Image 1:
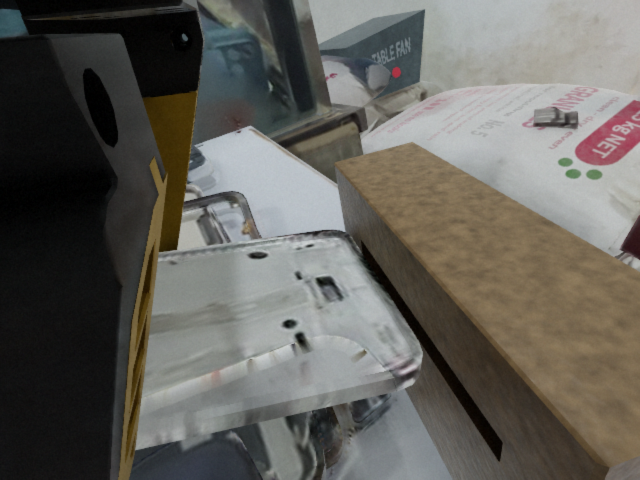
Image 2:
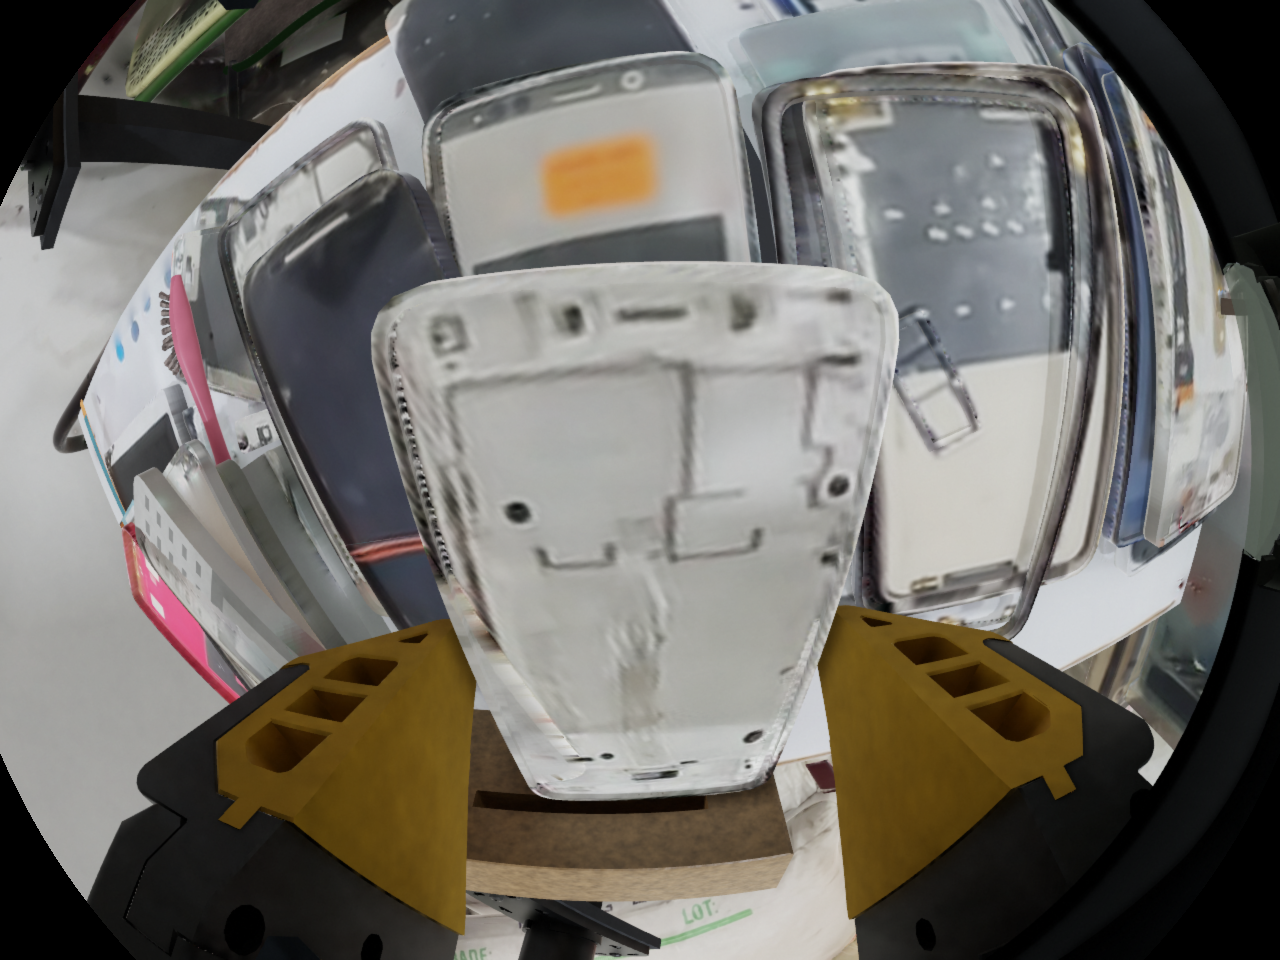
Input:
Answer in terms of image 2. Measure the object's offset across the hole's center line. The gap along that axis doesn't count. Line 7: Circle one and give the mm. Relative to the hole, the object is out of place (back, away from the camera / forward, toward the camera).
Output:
Back, away from the camera, 1 mm
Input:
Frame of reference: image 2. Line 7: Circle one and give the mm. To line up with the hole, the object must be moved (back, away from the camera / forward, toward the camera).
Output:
Forward, toward the camera, 1 mm
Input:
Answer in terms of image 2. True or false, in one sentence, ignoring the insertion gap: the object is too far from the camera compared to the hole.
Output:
True, it is too far from the camera.
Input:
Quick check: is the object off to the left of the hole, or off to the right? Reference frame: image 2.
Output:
It's off to the right.
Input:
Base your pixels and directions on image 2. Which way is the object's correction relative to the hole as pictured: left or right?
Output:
Left
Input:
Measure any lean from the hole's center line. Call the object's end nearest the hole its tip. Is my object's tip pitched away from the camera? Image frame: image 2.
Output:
Yes.
